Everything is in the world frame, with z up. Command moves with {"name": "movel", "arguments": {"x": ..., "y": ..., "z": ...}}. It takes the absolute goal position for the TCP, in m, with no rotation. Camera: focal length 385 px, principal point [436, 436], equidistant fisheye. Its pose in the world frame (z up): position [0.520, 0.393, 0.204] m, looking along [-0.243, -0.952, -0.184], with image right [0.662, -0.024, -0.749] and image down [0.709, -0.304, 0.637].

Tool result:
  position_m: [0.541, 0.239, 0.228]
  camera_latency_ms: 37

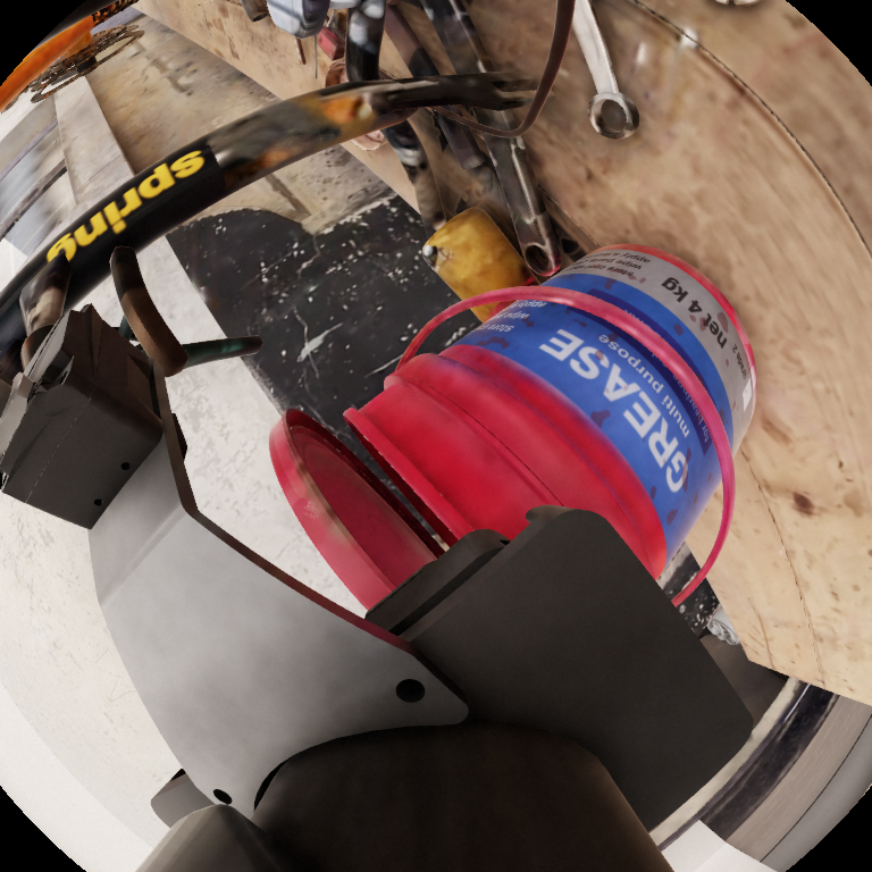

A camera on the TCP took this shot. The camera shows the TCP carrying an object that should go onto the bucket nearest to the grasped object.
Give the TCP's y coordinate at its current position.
0.239 m
